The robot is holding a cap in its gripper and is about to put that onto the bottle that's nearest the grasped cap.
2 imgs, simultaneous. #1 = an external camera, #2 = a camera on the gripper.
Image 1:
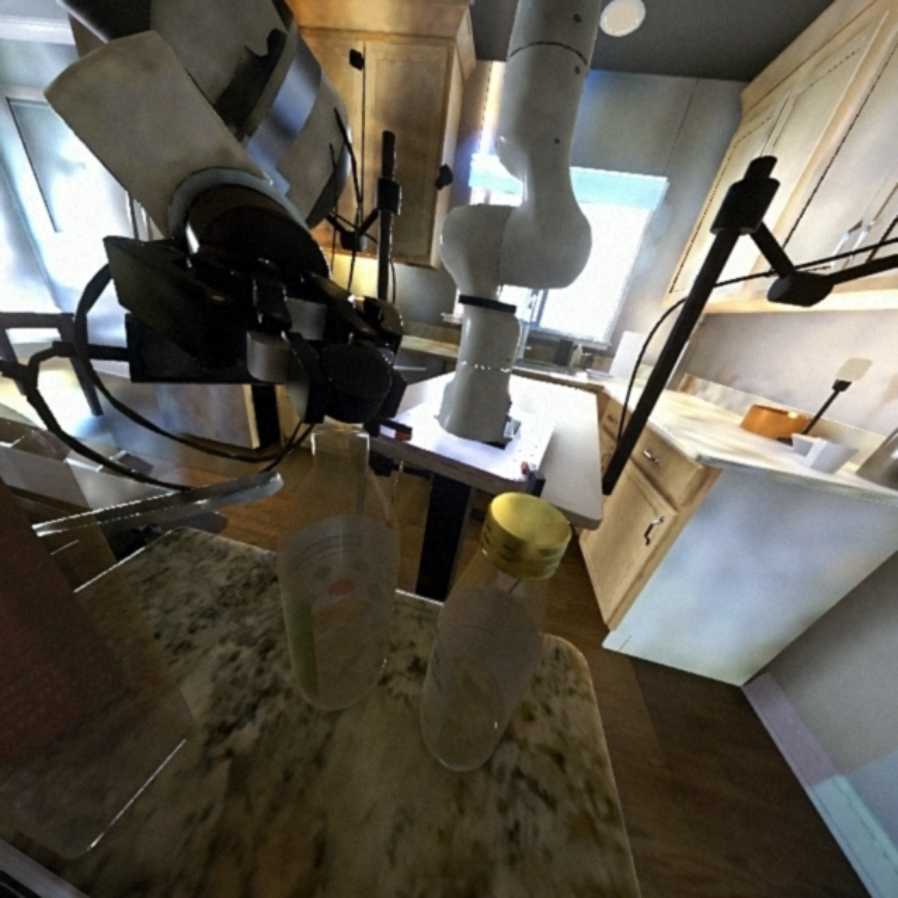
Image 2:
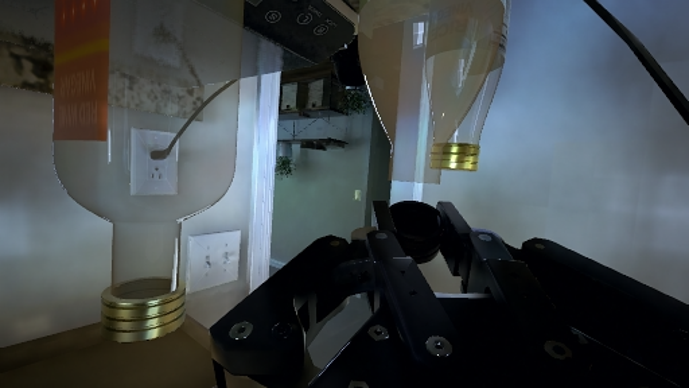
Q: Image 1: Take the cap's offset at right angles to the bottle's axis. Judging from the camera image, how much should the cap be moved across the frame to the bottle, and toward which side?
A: 1.9 mm toward the left
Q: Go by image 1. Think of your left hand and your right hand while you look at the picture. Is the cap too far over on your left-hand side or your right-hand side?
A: It's too far over on the right-hand side.
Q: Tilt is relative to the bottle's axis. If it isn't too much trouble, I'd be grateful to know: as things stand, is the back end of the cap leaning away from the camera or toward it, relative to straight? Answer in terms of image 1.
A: Toward
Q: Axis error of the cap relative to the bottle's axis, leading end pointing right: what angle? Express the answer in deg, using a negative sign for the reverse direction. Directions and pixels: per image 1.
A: -15
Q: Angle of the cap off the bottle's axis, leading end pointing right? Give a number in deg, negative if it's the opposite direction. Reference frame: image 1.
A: -15
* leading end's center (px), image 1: x=345, y=397
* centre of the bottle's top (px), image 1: x=341, y=434
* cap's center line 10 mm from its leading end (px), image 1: x=352, y=382
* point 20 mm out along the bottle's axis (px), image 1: x=341, y=393
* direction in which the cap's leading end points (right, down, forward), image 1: [-0.53, 0.53, 0.67]
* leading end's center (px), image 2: x=414, y=218
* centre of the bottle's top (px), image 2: x=413, y=182
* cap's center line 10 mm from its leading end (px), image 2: x=412, y=232
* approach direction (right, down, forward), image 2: [0.07, -1.00, -0.06]
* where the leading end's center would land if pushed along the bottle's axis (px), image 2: x=417, y=182
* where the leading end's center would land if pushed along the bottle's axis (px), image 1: x=345, y=433
